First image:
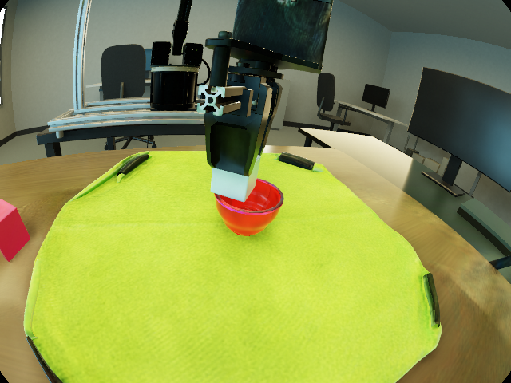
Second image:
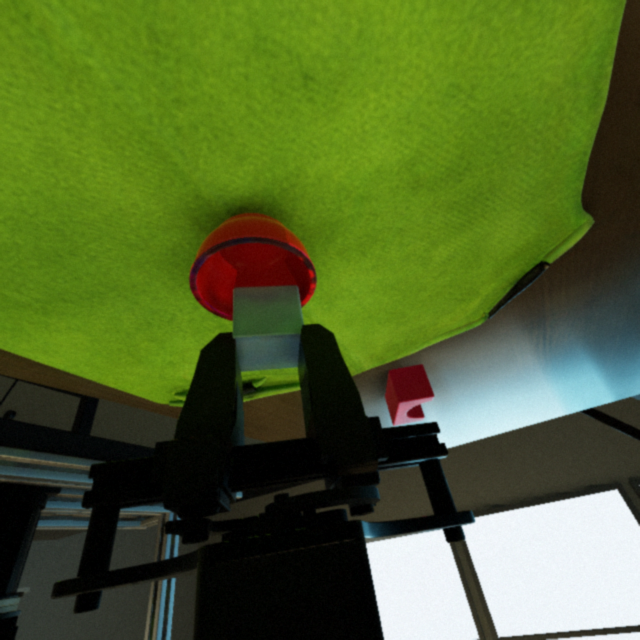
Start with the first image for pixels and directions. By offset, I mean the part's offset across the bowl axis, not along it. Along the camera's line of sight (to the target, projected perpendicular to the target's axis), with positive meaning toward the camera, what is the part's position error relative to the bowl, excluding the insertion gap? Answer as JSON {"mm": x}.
{"mm": 1}
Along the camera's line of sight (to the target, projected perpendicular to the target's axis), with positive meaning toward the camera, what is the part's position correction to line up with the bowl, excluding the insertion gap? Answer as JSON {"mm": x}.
{"mm": -1}
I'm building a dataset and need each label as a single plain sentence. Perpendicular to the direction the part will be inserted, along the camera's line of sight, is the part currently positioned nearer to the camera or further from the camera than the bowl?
It is positioned nearer to the camera.
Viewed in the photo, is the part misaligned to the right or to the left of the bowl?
Left
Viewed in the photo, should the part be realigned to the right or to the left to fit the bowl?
Right
